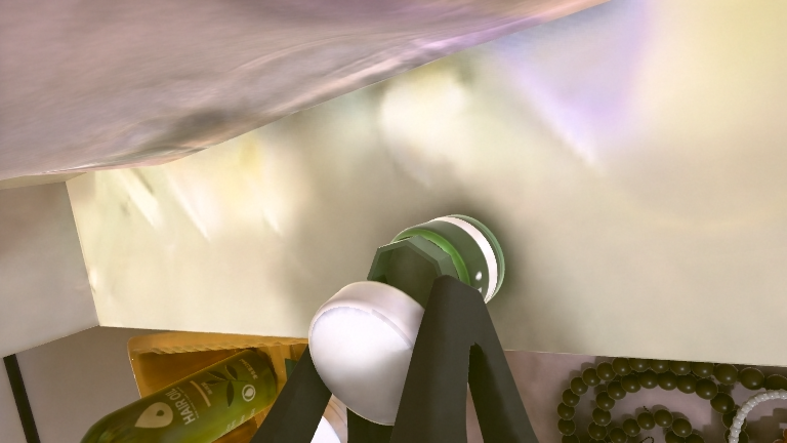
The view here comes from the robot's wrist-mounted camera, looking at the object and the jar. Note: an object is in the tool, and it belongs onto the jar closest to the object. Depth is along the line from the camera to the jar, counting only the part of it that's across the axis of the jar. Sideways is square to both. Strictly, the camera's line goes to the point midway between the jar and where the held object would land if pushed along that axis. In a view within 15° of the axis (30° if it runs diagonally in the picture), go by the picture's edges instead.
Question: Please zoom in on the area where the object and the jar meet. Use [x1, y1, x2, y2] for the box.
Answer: [310, 163, 590, 443]
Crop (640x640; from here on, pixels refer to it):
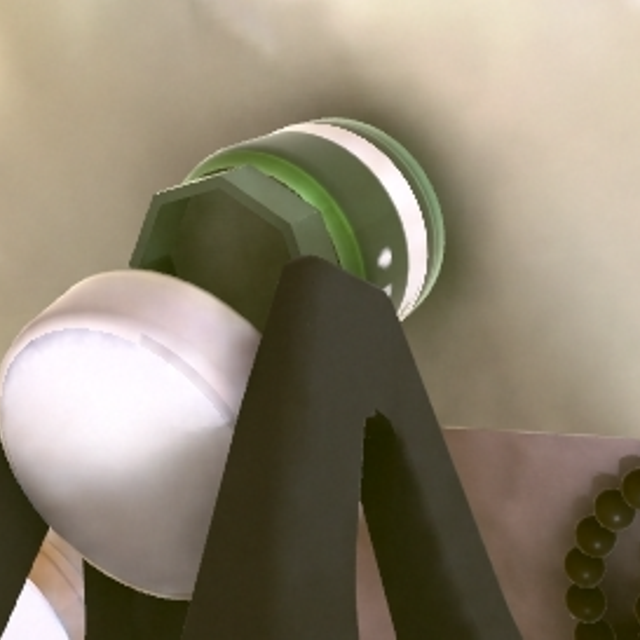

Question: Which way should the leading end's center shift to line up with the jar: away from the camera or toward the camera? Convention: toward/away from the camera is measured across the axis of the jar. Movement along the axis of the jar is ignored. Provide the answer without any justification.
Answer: Away

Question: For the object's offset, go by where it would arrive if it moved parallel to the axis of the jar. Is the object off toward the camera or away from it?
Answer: toward

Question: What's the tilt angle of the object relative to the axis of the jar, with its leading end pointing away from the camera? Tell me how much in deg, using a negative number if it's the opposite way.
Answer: 0.1
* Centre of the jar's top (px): [219, 288]
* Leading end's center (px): [173, 410]
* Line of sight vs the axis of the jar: 40.7°
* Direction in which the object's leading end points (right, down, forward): [0.51, -0.34, 0.79]
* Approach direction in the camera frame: [0.60, -0.19, 0.77]
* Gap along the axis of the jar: 17 mm
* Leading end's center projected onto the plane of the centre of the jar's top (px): [266, 354]
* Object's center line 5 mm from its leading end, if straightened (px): [141, 429]
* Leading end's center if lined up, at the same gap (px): [122, 335]
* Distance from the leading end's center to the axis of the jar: 9 mm
